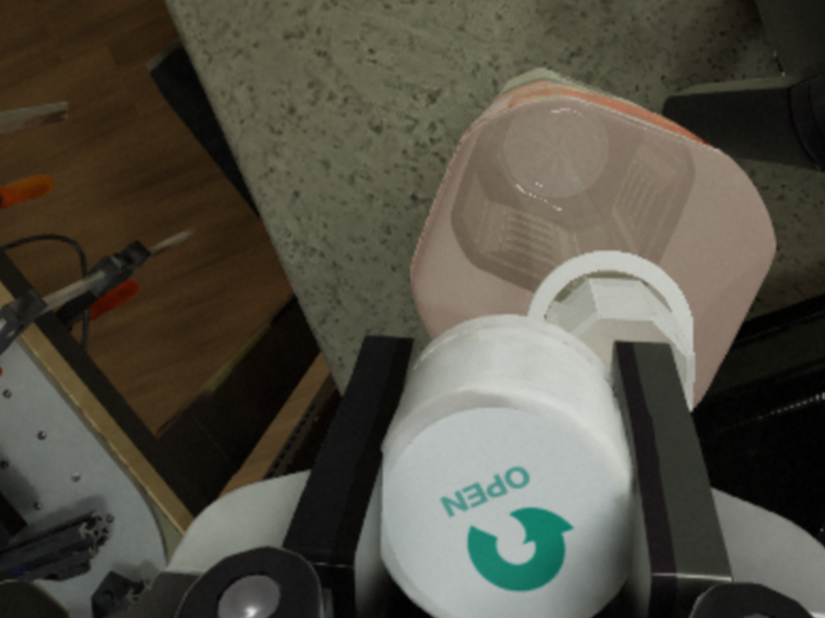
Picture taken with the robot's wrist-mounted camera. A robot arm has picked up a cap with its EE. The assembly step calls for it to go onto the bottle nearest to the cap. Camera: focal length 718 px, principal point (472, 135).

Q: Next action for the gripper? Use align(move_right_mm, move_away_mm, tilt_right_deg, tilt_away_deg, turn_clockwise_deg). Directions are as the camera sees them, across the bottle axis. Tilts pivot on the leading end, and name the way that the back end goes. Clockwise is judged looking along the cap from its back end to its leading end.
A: align(17.7, 5.8, -1, 1, 0)
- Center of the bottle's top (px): (623, 378)
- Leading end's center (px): (510, 421)
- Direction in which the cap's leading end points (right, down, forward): [0.07, -0.10, 0.99]
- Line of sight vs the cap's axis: 27°
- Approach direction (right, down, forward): [0.08, -0.12, 0.99]
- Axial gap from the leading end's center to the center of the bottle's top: 0.022 m
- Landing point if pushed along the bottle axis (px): (514, 354)
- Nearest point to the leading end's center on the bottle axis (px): (643, 451)
